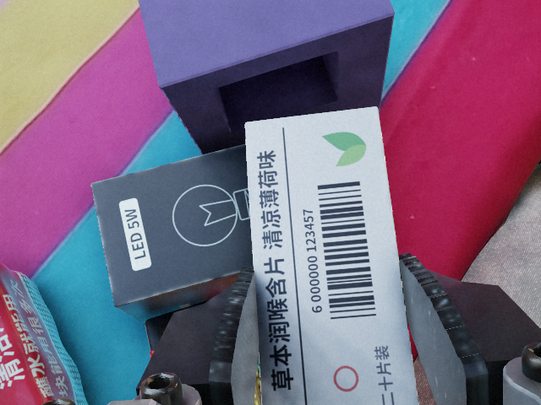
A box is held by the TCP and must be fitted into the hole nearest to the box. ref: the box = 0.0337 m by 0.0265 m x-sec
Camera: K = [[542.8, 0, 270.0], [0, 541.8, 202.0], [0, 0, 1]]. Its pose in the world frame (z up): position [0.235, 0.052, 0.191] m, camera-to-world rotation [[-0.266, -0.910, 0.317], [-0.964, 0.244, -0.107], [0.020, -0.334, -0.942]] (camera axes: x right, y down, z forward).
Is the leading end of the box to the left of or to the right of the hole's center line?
Right

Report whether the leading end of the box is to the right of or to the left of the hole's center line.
Right

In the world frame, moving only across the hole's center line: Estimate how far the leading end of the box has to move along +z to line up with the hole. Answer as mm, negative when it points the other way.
-5

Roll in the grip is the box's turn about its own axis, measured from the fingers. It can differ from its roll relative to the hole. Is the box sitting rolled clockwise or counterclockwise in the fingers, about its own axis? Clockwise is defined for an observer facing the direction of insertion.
Counterclockwise

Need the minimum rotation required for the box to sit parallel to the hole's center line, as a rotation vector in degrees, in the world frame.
[0, 3, 11]

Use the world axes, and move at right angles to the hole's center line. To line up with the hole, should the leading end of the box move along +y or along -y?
+y

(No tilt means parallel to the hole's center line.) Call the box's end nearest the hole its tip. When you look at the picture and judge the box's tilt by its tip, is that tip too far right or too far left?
The tip is too far right.

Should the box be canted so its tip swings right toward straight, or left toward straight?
Left

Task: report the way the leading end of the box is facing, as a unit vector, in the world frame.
[0.98, -0.20, 0.04]

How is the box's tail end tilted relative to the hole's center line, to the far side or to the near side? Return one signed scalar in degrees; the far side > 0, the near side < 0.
0

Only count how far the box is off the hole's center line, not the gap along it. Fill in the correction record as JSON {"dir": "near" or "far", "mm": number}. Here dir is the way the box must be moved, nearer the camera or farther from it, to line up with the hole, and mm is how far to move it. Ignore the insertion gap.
{"dir": "far", "mm": 4}

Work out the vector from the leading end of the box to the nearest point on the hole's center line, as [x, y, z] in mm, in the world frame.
[0.0, 4.5, -5.2]
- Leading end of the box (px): (312, 133)
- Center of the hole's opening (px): (279, 95)
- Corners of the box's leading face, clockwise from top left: (244, 120), (377, 104), (372, 145), (259, 157)
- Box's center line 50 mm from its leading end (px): (331, 321)
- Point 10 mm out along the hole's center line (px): (289, 125)
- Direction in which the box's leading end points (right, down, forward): [-0.07, -0.95, 0.29]
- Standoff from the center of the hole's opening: 17 mm
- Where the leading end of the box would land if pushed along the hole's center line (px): (295, 82)
